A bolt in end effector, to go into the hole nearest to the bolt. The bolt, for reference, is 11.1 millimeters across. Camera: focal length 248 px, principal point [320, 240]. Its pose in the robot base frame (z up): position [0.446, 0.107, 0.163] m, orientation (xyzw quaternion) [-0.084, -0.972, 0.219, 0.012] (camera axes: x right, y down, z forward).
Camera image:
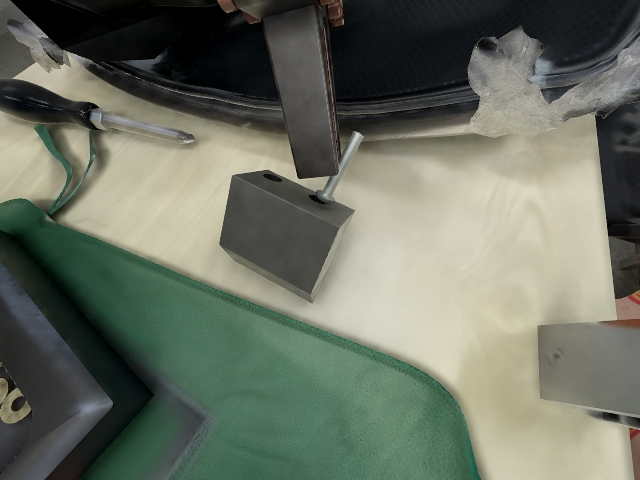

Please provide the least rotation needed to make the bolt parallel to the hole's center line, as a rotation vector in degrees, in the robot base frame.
[2, 5, 4]

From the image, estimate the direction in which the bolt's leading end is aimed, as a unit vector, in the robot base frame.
[0.54, 0.44, -0.72]

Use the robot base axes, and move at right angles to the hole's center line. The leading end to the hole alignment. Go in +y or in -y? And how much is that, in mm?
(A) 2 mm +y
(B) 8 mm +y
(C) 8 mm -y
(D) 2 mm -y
C

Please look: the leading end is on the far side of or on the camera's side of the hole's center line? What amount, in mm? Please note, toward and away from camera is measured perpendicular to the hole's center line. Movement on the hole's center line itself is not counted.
9 mm to the camera's side

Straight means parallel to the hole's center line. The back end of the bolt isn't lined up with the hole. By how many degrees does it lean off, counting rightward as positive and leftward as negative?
+7.1°

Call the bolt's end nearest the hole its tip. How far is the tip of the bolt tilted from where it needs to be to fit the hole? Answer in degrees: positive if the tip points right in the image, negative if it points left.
-7.1°

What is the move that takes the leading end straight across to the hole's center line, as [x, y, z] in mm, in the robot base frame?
[0.4, -7.9, -5.0]

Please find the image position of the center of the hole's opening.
[318, 199]

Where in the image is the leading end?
[323, 200]

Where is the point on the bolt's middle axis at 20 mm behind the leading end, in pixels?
[341, 167]

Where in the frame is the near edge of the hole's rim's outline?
[317, 202]

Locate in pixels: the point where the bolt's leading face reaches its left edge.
[314, 196]

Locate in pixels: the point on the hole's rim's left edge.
[308, 195]

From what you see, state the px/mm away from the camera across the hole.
0.5

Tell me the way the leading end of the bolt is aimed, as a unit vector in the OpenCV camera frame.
[-0.45, 0.78, 0.43]

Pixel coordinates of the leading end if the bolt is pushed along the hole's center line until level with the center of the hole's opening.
[321, 205]

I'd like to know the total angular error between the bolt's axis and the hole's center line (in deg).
7.1
